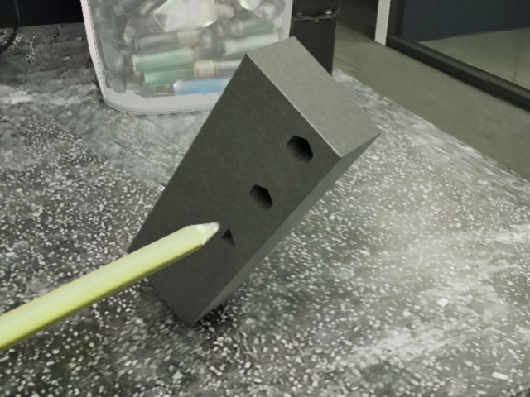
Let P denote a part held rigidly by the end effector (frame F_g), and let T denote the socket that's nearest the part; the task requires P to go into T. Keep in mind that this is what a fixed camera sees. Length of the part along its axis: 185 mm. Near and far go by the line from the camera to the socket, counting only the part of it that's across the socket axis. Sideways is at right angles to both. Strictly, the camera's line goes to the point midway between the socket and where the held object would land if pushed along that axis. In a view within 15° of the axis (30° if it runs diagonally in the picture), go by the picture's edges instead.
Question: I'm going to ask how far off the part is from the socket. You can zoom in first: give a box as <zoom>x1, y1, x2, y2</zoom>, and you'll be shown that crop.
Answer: <zoom>130, 110, 330, 310</zoom>
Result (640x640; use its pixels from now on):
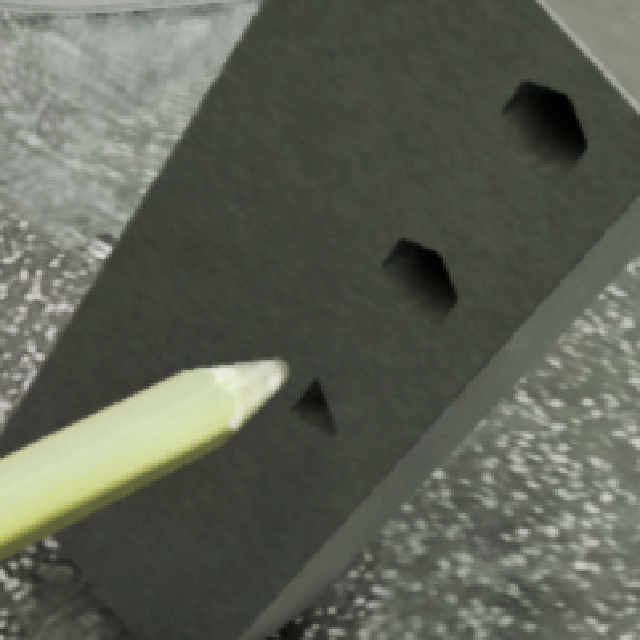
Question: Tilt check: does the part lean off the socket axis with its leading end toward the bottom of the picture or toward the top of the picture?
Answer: down
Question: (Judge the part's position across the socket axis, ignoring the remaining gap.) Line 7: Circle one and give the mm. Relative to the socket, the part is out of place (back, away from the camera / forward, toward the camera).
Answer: Back, away from the camera, 2 mm
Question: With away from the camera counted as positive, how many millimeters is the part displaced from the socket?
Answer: 2 mm
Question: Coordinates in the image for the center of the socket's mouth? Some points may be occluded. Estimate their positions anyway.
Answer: (419, 282)
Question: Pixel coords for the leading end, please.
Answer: (284, 368)
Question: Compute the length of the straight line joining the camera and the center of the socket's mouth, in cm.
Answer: 22.0 cm
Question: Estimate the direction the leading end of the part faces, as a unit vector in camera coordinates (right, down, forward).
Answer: [0.66, -0.32, 0.68]
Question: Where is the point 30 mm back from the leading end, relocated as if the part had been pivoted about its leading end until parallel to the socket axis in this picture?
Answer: (65, 501)
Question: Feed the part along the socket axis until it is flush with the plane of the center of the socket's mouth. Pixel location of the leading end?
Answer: (410, 292)
